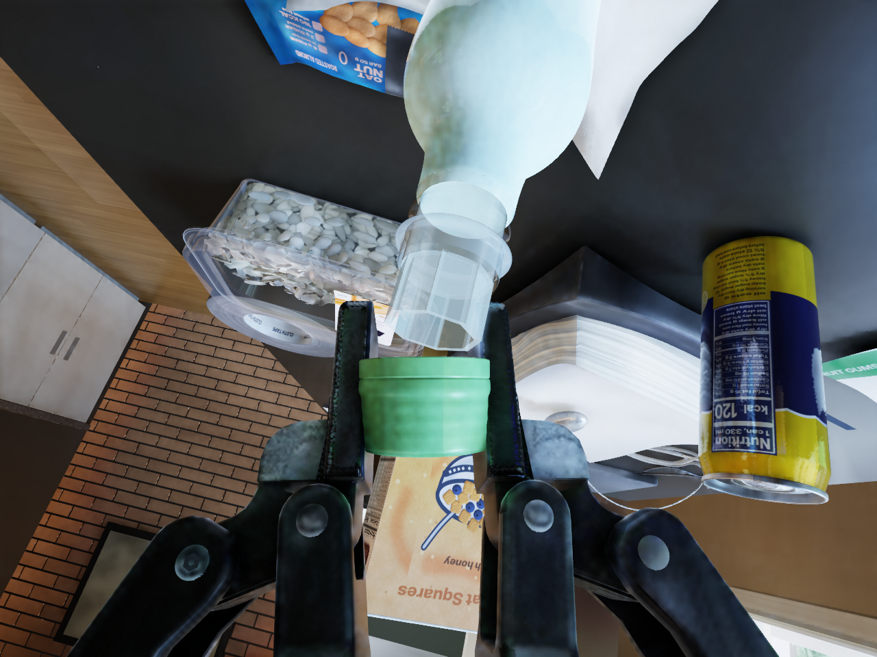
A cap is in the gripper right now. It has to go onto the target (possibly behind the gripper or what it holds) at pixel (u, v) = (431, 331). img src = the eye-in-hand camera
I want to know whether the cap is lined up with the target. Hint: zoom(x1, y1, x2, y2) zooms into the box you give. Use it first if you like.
zoom(320, 260, 530, 470)
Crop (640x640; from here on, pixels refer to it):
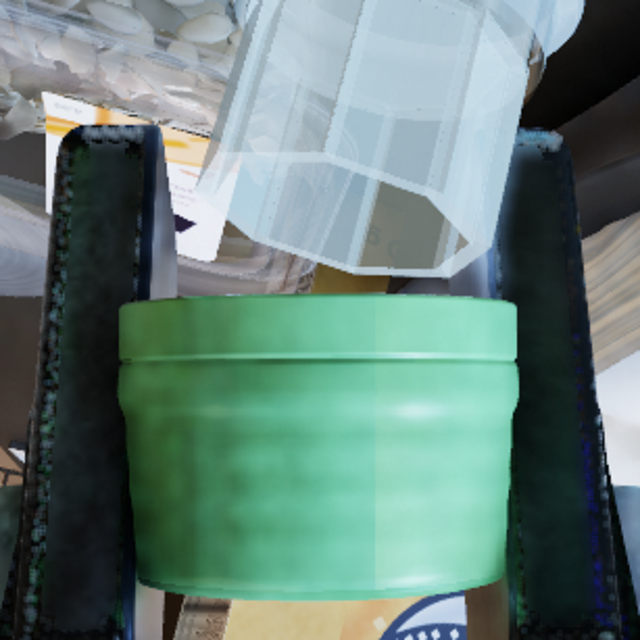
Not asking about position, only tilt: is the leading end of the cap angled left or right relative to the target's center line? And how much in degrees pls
Left, 15 degrees
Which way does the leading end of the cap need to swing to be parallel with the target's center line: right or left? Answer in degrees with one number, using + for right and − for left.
15
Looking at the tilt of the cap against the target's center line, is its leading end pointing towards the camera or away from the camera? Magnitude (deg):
Towards, 14 degrees
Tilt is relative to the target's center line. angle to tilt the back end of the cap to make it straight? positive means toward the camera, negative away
+14°
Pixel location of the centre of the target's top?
[340, 218]
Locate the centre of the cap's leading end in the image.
[318, 306]
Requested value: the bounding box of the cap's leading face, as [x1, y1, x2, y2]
[120, 292, 515, 316]
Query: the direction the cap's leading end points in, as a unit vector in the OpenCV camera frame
[-0.01, -0.99, 0.13]
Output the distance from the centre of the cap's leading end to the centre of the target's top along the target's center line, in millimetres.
7 mm
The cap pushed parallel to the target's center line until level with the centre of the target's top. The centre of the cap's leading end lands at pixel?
[342, 215]
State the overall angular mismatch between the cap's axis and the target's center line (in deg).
20 degrees
